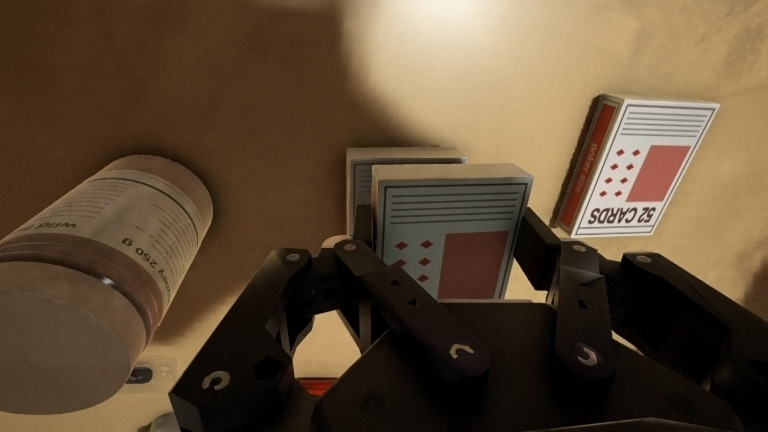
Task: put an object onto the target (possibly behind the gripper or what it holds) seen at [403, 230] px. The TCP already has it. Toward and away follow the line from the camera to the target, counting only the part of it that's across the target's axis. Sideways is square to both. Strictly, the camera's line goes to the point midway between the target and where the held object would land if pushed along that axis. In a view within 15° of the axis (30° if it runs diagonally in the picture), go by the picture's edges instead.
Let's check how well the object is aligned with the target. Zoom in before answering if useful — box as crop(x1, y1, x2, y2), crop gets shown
crop(280, 30, 590, 340)
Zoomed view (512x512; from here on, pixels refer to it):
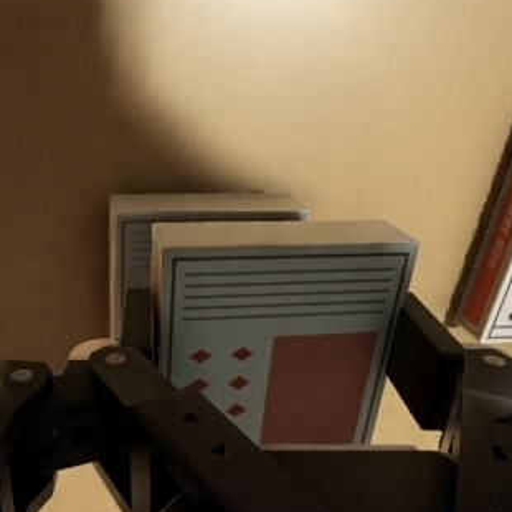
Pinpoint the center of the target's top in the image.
[204, 330]
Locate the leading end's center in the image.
[255, 363]
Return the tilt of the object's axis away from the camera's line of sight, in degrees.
37°
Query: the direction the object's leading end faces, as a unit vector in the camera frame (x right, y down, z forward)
[-0.15, -0.45, 0.88]
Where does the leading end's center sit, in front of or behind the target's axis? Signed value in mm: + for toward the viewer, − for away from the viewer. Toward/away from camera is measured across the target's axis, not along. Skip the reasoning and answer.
5
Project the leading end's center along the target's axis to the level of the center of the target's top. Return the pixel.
[226, 306]
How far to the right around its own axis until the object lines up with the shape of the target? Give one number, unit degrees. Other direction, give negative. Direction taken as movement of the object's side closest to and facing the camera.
0
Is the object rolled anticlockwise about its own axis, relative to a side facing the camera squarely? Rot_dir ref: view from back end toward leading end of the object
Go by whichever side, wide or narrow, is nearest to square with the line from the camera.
no
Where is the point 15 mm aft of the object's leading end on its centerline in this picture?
[270, 392]
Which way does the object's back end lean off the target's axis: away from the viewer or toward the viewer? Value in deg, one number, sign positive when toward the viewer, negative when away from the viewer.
3
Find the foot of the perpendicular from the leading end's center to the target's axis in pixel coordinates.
[228, 390]
